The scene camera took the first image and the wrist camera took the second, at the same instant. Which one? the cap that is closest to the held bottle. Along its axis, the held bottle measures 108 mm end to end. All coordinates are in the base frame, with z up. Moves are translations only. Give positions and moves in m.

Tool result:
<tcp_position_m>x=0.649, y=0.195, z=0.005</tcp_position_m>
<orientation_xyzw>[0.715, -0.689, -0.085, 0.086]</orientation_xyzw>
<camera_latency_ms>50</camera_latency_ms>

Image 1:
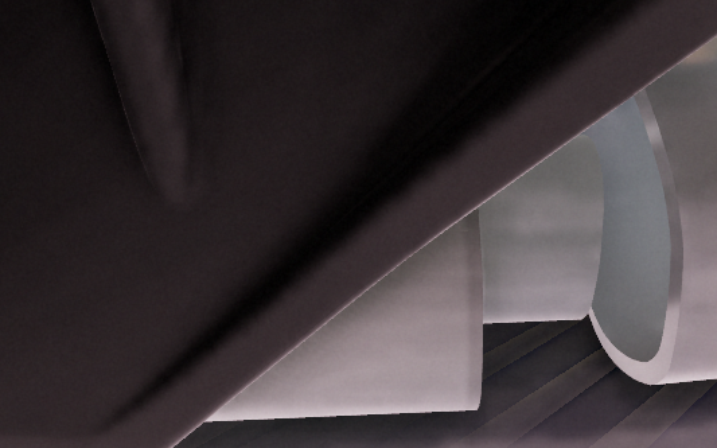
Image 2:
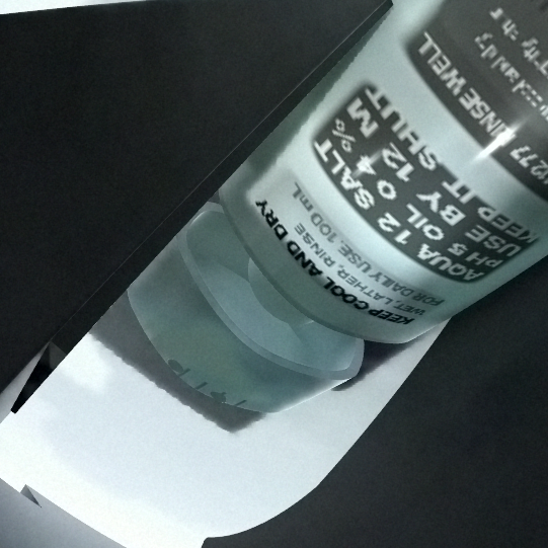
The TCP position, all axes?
x=0.649, y=0.195, z=0.005

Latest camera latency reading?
50 ms
